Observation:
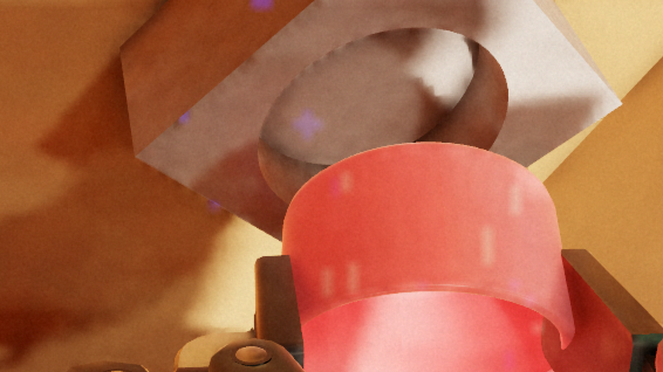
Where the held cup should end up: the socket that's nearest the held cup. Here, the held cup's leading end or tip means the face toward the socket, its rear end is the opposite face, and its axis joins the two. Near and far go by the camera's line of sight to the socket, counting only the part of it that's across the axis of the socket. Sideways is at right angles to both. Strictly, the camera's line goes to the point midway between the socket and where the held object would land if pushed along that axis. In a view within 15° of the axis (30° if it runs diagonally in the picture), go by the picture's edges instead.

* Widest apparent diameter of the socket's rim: 262 px
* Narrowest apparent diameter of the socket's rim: 175 px
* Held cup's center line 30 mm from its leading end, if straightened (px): [464, 339]

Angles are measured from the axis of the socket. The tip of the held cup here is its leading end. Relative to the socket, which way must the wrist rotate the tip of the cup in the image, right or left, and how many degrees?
Left, 15.0 degrees

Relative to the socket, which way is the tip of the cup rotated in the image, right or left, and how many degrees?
Right, 15.0 degrees
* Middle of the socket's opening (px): [383, 133]
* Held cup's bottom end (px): [415, 216]
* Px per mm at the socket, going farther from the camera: 3.2
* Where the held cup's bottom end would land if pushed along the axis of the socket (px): [382, 134]
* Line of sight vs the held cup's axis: 56.2°
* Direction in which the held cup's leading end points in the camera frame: [0.06, -0.85, 0.52]

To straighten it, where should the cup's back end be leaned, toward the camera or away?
It should be leaned toward the camera.

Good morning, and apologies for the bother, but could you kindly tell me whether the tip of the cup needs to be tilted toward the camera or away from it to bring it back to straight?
Away
